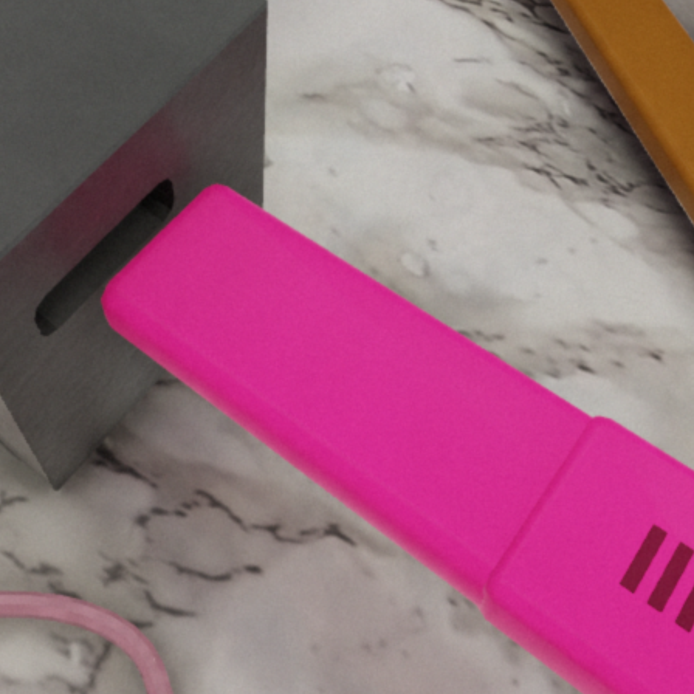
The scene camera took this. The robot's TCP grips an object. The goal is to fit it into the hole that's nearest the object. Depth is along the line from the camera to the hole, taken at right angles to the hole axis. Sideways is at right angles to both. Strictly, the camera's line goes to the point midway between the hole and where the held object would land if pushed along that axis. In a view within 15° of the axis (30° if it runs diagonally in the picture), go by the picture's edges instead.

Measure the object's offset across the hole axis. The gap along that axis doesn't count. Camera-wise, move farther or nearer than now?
Nearer

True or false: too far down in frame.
False

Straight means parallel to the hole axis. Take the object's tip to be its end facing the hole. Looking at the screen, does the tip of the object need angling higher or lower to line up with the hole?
Higher

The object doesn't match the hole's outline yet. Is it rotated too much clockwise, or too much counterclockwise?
It's rotated too much clockwise.

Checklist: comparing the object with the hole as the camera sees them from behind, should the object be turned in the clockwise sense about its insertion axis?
No

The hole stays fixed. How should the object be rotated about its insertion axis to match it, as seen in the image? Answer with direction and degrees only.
counterclockwise 4 degrees

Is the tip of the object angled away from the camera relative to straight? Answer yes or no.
yes

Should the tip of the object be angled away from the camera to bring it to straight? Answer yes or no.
no

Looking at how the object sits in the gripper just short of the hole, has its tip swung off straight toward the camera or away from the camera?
Its tip has swung 6° away from the camera.
